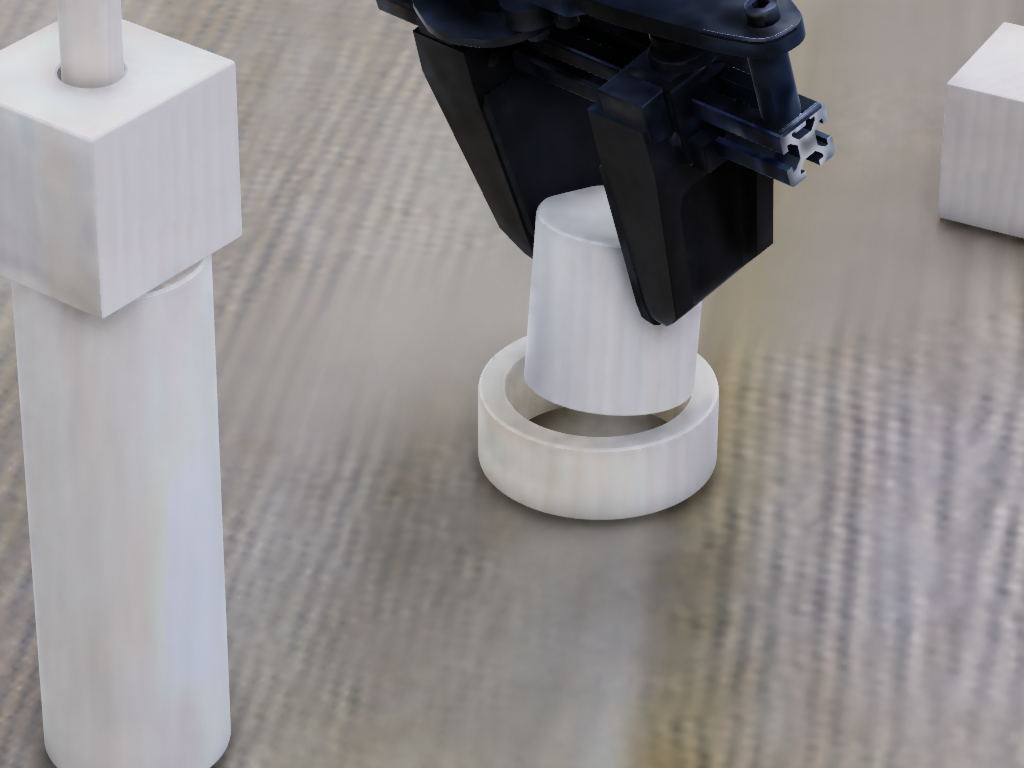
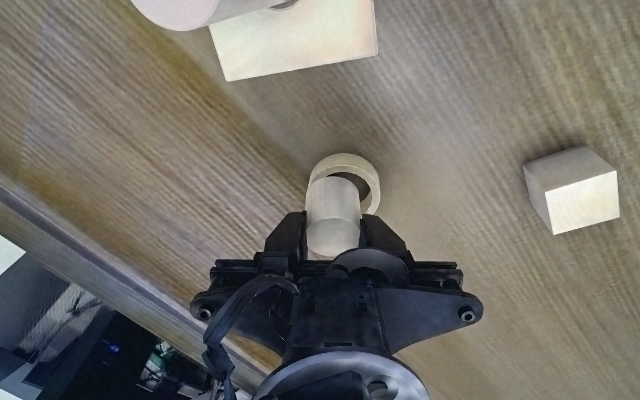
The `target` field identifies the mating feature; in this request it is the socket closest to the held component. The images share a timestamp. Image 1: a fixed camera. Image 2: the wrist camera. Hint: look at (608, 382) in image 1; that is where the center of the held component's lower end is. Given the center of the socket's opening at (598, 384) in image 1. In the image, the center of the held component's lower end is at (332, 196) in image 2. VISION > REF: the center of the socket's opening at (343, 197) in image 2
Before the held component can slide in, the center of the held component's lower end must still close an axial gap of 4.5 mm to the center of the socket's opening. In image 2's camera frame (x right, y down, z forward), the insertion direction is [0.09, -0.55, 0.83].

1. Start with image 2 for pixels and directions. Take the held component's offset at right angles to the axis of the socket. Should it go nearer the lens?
No
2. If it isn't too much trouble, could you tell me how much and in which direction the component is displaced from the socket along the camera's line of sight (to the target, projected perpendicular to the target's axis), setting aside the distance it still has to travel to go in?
2.9 mm toward the camera
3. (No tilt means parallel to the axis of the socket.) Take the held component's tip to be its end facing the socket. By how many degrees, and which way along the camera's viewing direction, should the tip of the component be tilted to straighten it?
9° away from the camera
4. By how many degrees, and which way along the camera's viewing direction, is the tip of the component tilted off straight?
9° toward the camera
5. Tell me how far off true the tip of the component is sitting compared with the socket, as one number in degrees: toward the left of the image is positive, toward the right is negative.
5°
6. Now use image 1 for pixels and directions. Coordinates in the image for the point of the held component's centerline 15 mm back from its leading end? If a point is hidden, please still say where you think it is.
(615, 301)
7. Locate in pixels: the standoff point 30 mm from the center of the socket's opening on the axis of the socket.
(600, 234)
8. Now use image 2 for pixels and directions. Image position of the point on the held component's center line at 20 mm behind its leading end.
(332, 222)
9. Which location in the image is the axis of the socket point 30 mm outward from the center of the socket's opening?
(341, 230)
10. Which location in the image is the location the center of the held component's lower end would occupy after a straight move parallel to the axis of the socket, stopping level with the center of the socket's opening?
(332, 192)
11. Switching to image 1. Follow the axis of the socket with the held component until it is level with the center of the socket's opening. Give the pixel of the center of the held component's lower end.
(608, 404)
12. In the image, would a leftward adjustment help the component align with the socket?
Yes
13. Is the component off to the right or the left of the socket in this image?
The right
